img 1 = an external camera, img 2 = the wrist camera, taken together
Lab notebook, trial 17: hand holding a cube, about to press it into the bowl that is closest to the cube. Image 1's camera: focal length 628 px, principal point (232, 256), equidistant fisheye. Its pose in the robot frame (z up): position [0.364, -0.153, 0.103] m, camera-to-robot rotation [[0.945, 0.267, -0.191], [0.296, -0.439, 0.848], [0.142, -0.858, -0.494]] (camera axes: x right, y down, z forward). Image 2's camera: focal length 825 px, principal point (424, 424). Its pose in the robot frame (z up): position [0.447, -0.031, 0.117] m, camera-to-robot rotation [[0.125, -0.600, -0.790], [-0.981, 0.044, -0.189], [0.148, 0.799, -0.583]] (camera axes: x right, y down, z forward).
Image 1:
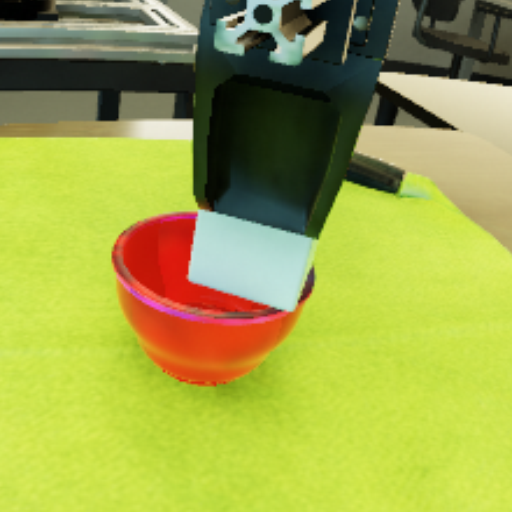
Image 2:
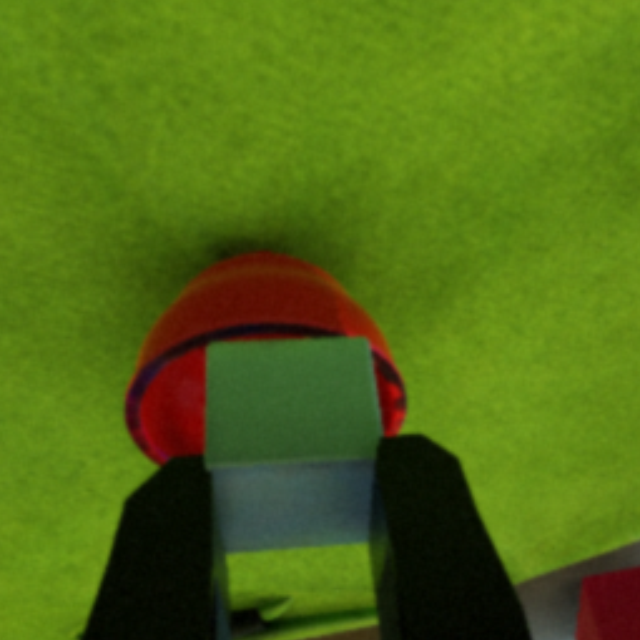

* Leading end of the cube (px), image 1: (253, 271)
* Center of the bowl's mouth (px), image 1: (215, 256)
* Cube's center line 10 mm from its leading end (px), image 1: (262, 232)
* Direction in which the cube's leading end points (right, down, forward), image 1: [-0.17, 0.85, 0.50]
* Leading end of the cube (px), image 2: (290, 386)
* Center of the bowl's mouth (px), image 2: (270, 420)
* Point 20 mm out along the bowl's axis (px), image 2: (275, 521)
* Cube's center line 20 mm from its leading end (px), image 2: (297, 489)
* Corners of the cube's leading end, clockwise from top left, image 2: (205, 339), (369, 333), (362, 427), (219, 434)
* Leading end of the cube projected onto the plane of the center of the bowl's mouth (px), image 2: (290, 381)
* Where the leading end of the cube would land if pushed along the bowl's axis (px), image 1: (252, 275)
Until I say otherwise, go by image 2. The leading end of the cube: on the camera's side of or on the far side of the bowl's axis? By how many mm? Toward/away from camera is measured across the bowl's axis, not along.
Camera's side, 10 mm
